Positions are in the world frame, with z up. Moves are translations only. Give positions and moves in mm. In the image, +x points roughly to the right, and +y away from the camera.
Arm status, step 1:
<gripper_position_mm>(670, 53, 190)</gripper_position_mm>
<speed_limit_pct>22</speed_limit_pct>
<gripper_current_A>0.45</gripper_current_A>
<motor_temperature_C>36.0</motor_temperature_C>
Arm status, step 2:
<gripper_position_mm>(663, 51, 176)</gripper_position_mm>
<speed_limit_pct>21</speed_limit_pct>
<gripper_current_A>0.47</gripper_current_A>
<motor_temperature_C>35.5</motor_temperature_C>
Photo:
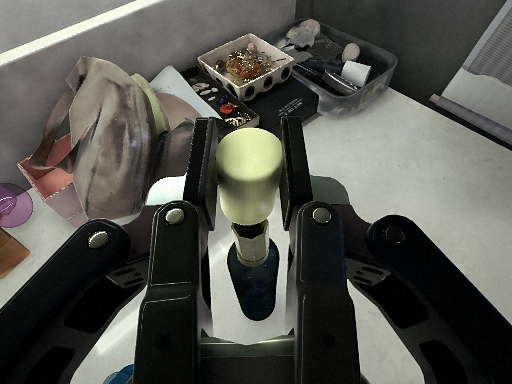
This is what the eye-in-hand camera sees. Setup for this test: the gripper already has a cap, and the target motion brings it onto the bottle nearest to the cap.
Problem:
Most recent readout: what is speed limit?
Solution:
21%
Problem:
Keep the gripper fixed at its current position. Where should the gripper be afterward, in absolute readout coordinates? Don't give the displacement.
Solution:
(663, 51, 176)
